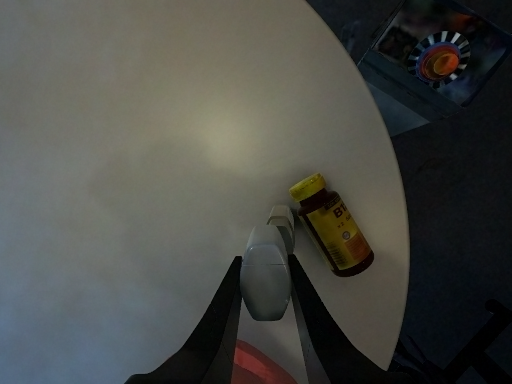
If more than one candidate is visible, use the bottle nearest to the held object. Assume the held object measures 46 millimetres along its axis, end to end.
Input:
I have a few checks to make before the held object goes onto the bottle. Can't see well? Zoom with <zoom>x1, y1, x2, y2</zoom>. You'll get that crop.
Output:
<zoom>200, 190, 320, 310</zoom>
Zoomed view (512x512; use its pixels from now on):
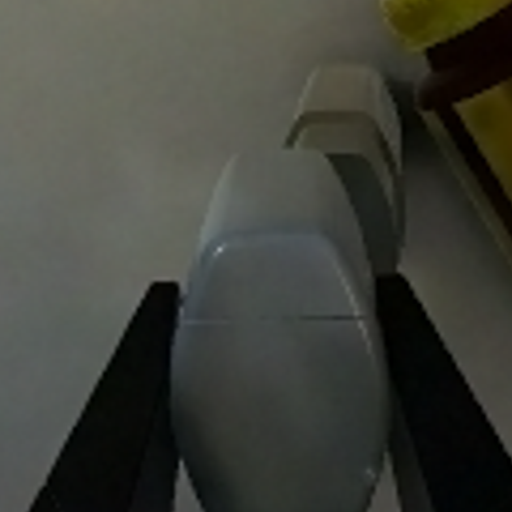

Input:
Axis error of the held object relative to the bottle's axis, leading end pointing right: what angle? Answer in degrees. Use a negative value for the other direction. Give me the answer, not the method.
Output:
-4

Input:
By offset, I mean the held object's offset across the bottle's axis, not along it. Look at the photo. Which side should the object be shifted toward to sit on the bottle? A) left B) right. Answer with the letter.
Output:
B

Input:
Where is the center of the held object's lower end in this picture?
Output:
(283, 276)

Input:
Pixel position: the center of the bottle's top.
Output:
(334, 255)

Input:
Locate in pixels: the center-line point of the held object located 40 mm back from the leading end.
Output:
(280, 382)

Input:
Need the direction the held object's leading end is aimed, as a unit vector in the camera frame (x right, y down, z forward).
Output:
[0.05, -0.10, 0.99]

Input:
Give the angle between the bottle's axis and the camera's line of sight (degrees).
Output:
20 degrees

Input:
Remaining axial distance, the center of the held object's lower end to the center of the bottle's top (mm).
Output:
19.5 mm

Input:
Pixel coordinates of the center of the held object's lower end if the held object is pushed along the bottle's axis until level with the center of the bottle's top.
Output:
(291, 239)
